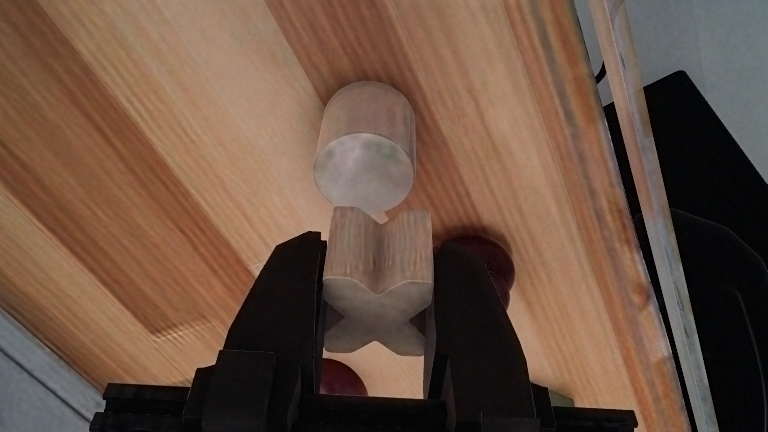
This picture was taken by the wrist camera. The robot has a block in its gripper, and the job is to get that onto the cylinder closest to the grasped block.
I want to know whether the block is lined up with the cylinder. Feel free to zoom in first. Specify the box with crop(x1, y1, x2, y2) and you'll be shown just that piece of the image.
crop(210, 10, 530, 330)
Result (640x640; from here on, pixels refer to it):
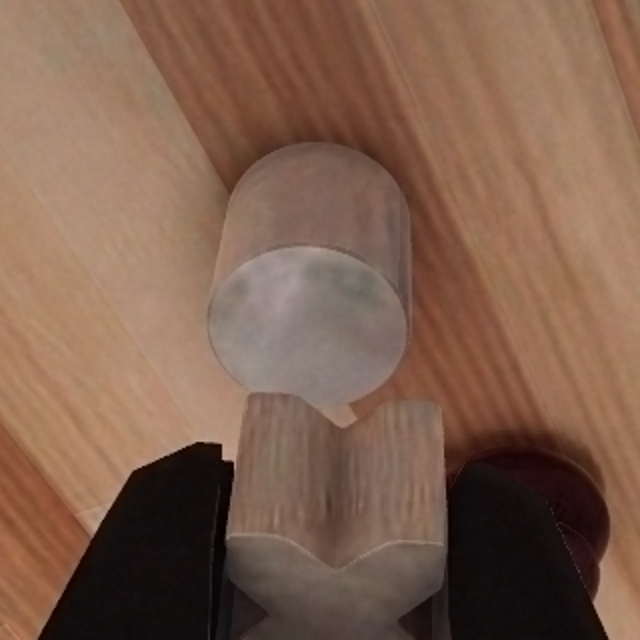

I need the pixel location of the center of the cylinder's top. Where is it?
(308, 332)

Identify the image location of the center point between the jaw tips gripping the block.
(337, 522)

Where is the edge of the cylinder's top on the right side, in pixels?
(411, 340)

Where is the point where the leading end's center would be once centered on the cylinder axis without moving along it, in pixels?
(295, 455)

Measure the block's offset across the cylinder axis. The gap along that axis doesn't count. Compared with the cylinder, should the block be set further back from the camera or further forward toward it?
Further forward

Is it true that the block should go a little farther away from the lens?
No

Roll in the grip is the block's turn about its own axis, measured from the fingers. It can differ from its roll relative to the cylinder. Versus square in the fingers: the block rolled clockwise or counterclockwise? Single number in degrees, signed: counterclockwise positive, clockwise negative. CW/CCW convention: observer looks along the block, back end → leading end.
1
